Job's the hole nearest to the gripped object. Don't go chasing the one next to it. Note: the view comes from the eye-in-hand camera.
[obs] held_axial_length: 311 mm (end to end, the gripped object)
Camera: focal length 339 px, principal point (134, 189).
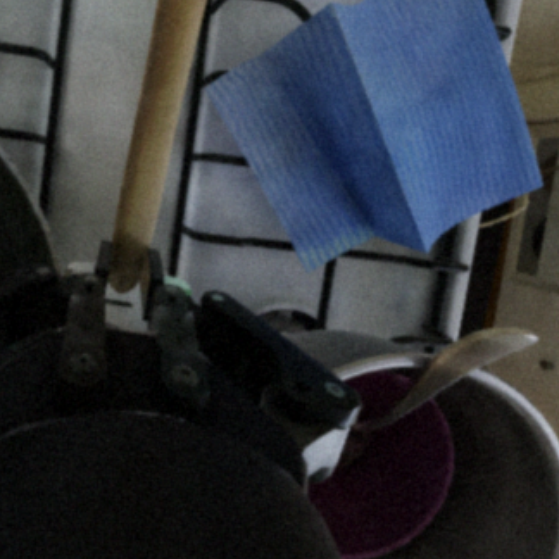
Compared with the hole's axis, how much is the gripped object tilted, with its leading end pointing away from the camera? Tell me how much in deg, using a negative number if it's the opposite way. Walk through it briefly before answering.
If it were straight, the gripped object would be seen about 70° from end-on
It's seen about 49° from end-on
Its rear end leans 70 - 49 = 21° closer to the camera, so its leading end points farther from the camera
Answer: +21
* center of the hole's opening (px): (114, 302)
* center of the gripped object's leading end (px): (120, 290)
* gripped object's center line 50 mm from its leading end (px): (135, 213)
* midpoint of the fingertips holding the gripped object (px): (127, 260)
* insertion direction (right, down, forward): [-0.19, 0.98, 0.06]
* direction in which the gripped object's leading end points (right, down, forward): [-0.17, 0.90, 0.41]
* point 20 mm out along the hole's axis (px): (120, 267)
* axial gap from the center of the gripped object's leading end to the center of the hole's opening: 6.9 mm
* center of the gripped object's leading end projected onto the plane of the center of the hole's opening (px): (118, 301)
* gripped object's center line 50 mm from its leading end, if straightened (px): (137, 203)
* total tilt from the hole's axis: 21°
